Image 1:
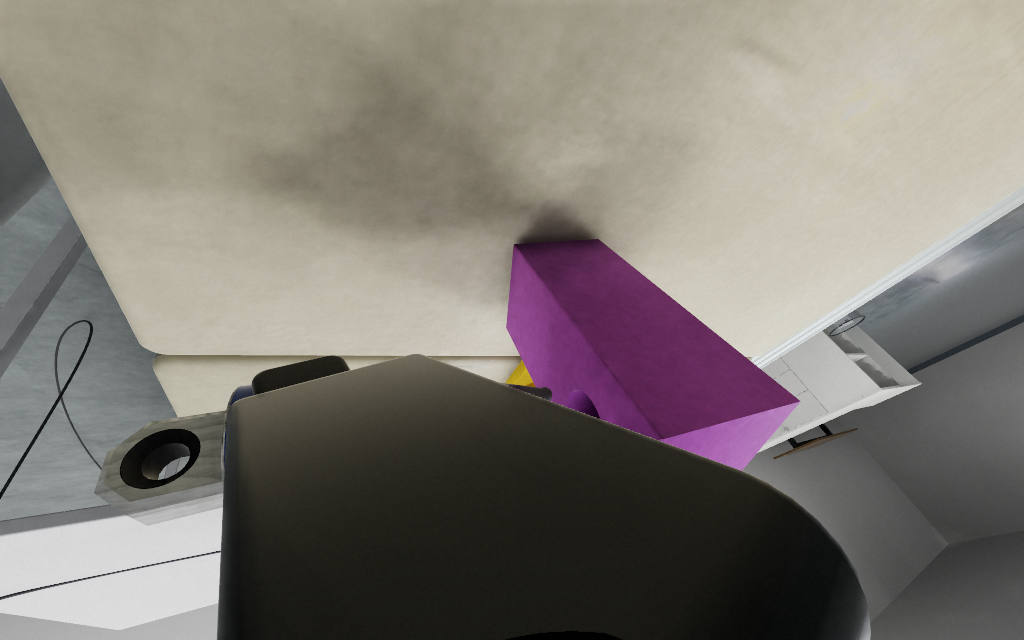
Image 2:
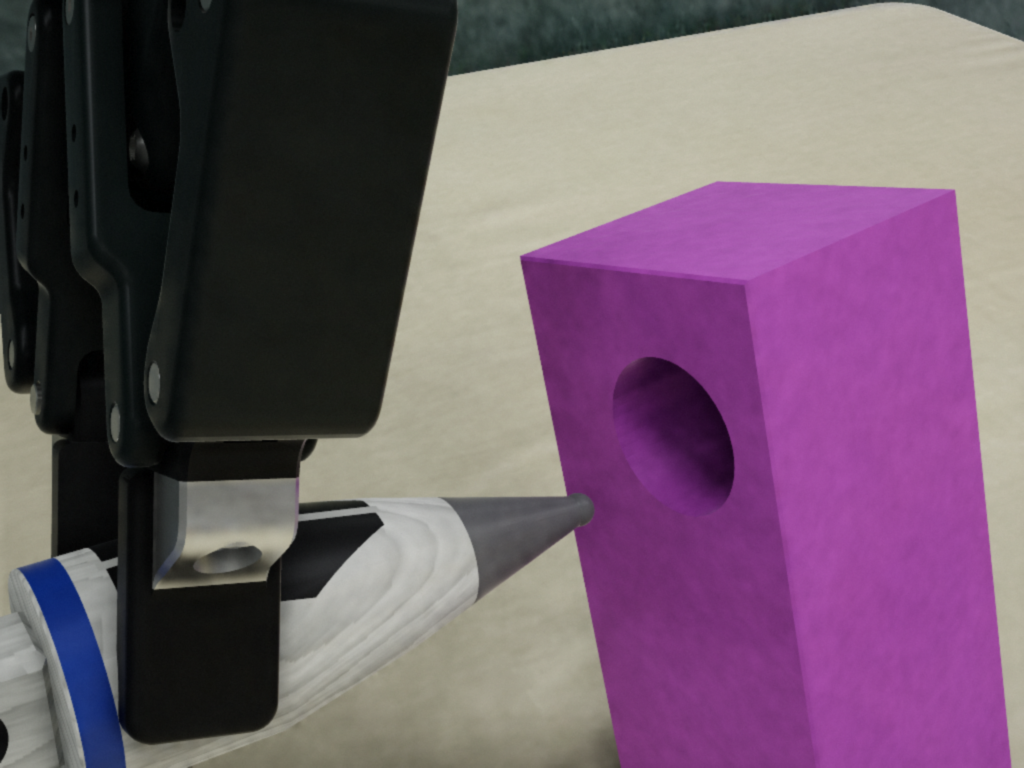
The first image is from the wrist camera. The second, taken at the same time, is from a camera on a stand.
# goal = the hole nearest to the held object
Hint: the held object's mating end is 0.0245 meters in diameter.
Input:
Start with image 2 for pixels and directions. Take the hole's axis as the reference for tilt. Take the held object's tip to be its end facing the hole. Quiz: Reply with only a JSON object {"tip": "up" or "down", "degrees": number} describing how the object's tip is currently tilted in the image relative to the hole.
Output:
{"tip": "down", "degrees": 7.8}

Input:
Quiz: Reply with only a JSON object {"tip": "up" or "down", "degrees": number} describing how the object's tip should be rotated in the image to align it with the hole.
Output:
{"tip": "up", "degrees": 7.8}

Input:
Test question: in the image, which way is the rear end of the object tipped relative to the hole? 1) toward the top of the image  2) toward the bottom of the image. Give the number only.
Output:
1

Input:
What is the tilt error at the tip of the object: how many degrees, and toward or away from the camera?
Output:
3.8° toward the camera

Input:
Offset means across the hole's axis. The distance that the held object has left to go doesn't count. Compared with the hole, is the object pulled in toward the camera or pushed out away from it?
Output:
Pushed out

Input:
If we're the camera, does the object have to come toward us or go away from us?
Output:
toward us

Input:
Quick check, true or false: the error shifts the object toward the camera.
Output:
False

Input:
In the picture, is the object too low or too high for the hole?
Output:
It's too low in the picture.

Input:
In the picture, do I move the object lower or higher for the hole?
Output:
Move it higher in the picture.

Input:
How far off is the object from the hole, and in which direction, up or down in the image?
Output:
4 mm down
